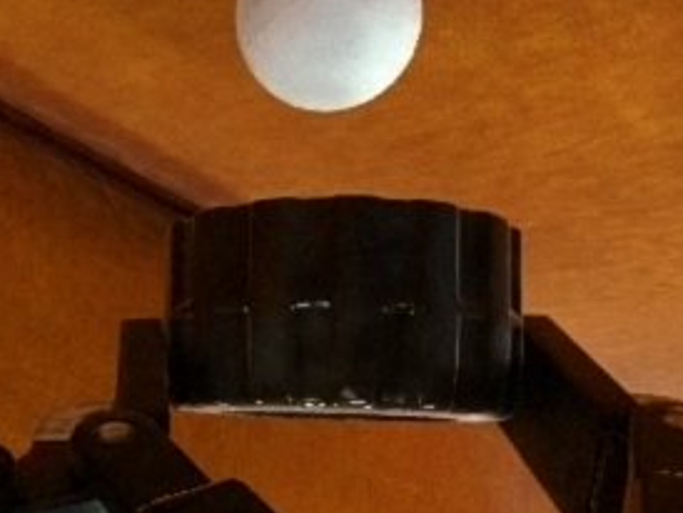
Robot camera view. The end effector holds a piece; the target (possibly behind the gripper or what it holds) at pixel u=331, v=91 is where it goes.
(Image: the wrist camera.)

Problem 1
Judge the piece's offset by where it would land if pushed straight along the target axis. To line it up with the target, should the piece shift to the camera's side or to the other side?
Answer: the other side
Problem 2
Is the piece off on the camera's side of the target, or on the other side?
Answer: the camera's side
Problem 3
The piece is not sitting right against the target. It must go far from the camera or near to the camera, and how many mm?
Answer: Far from the camera, by 2.7 mm.
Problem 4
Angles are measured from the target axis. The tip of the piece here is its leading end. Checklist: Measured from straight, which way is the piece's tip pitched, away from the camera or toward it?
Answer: The tip is pitched 15.0° toward the camera.
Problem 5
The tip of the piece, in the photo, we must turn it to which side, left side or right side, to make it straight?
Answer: left
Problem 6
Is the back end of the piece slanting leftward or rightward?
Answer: It slants leftward.
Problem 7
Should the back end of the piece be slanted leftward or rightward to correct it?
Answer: It should be slanted rightward.
